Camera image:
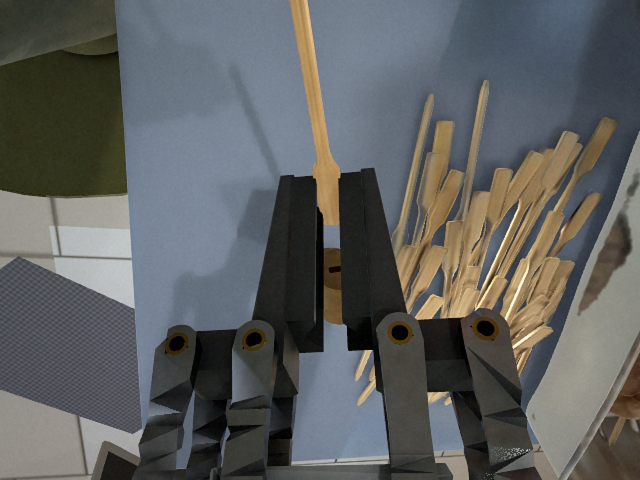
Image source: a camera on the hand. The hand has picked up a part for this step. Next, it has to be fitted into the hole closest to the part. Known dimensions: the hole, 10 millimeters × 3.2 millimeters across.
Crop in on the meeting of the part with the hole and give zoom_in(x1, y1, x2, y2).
zoom_in(230, 130, 400, 300)
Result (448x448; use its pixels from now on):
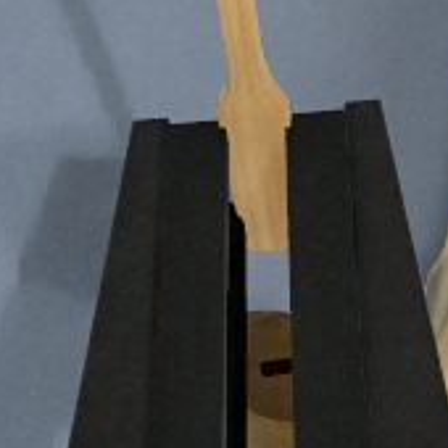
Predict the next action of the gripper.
Tilt the part's back end 6 degrees right and 4 degrees away from the camera, pivoting on its leading end. Twist it 17 degrees counterclockwise, as seen from its back end. Move the part 2.4 mm right. Then slide it straight in.
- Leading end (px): [275, 244]
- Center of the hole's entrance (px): [290, 365]
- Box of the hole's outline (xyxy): [258, 352, 322, 377]
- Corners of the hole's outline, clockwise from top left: [258, 362], [318, 352], [322, 368], [262, 377]
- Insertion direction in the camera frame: [0.02, 0.65, 0.76]
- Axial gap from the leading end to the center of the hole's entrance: 29.3 mm
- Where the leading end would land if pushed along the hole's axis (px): [275, 366]
